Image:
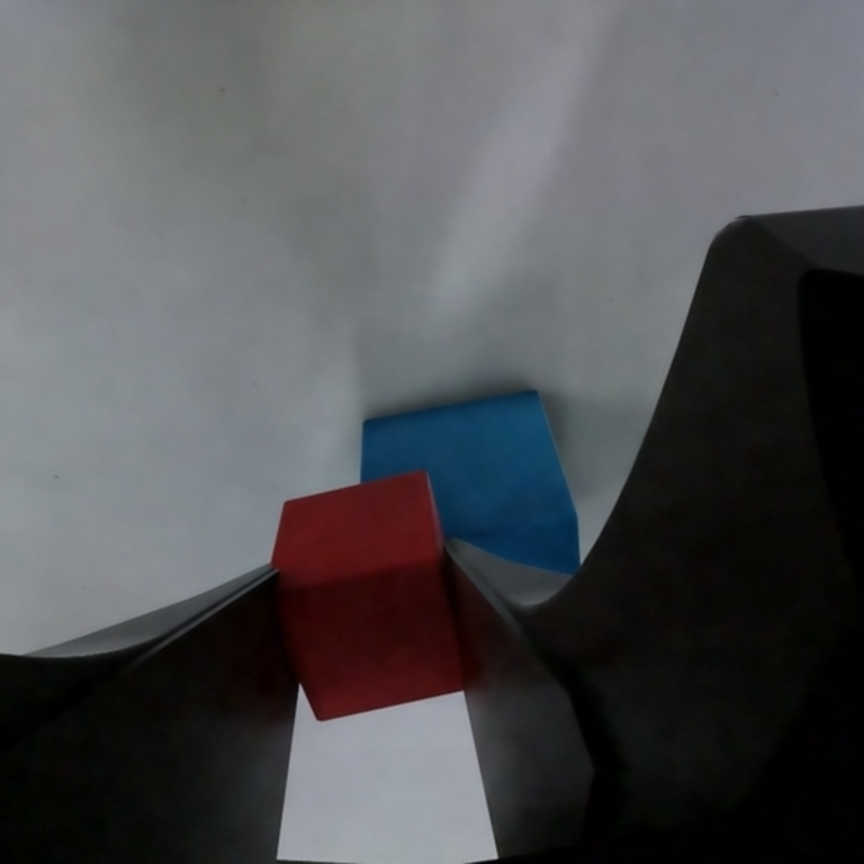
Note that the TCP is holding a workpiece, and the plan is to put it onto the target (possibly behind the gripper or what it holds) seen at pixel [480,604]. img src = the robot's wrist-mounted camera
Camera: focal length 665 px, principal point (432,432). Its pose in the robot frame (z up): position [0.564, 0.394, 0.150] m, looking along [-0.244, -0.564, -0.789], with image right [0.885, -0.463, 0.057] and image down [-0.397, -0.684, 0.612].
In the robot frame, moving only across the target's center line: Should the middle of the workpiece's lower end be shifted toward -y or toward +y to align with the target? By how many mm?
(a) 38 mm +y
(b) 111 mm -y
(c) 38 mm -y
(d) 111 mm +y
c
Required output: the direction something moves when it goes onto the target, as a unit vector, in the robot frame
[0.00, 0.00, -1.00]
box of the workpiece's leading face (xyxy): [282, 466, 456, 613]
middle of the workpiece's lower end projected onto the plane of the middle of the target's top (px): (374,519)
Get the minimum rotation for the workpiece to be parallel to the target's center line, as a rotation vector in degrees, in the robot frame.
[9, -6, 0]
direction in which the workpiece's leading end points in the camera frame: [-0.07, -0.45, 0.89]
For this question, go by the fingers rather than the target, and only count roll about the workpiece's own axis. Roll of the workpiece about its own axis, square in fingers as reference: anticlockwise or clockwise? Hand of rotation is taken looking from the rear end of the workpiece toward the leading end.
anticlockwise
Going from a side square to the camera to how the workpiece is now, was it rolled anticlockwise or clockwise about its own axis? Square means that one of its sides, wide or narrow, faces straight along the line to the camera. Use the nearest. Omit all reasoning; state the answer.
anticlockwise
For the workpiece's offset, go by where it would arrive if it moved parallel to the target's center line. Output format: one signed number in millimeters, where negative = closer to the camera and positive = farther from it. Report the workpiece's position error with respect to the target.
-31
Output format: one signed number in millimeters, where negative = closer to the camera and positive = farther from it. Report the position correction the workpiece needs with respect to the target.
31
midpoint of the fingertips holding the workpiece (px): (365,565)
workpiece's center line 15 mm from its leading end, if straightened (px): (372,604)
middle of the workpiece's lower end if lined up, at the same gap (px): (483,628)
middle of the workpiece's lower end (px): (373,544)
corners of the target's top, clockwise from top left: (353,553), (579,515), (586,647), (399,676)
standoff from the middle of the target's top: 7 mm
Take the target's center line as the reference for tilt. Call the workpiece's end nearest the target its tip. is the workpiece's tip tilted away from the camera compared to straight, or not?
yes
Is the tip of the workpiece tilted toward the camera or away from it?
away
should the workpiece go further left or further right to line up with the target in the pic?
further right
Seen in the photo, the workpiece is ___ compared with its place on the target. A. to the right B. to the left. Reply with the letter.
B
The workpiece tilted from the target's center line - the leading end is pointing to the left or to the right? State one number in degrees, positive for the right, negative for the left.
-1.4
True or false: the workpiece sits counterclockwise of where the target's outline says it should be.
True.
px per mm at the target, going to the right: 4.1
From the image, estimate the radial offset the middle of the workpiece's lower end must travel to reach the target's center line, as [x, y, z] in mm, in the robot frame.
[7.1, -37.8, 0.0]
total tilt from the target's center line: 11.0°
